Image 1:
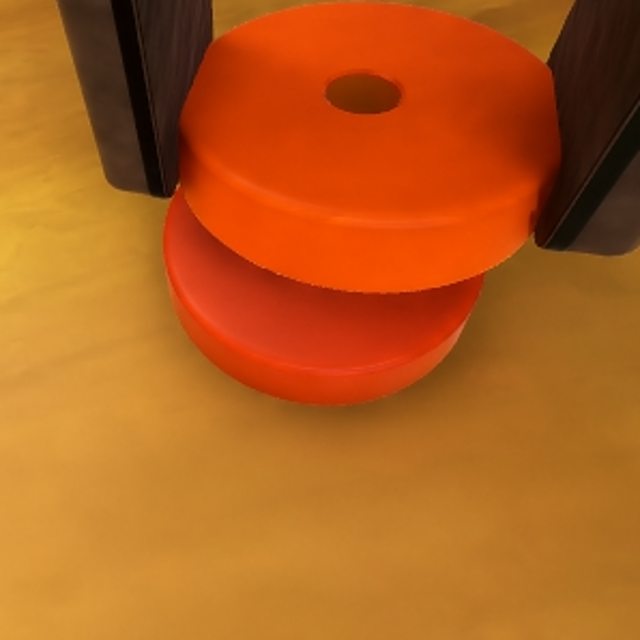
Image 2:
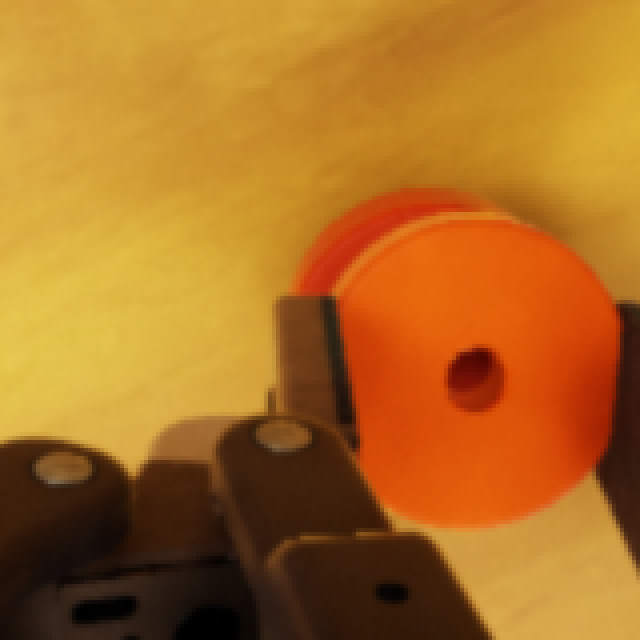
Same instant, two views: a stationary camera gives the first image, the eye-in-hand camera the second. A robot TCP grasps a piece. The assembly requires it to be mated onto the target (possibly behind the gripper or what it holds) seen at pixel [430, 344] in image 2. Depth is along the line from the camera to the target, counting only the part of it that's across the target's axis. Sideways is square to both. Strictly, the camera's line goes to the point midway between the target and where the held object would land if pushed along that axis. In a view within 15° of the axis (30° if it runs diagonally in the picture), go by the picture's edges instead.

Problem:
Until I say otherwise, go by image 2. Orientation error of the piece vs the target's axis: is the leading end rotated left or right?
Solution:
Left
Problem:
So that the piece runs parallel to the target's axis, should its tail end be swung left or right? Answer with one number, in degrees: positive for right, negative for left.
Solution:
-5
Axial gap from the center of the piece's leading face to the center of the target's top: 10.4 mm
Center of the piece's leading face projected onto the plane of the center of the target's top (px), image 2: (450,332)
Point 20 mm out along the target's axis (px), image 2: (452,407)
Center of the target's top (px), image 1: (316,230)
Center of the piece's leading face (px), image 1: (349,165)
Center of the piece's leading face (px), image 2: (462,362)
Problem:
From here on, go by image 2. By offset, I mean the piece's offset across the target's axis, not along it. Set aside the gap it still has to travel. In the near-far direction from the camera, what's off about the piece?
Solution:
It's too near the camera.
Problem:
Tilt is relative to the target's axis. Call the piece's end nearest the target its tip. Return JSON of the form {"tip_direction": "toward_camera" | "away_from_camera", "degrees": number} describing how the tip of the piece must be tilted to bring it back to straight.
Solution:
{"tip_direction": "toward_camera", "degrees": 10}
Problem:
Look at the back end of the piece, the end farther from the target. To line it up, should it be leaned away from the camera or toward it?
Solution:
Away
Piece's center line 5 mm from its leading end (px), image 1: (356,128)
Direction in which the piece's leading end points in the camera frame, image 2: [0.03, -0.09, 1.00]
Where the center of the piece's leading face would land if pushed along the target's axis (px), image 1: (339,221)
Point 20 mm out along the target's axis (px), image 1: (331,114)
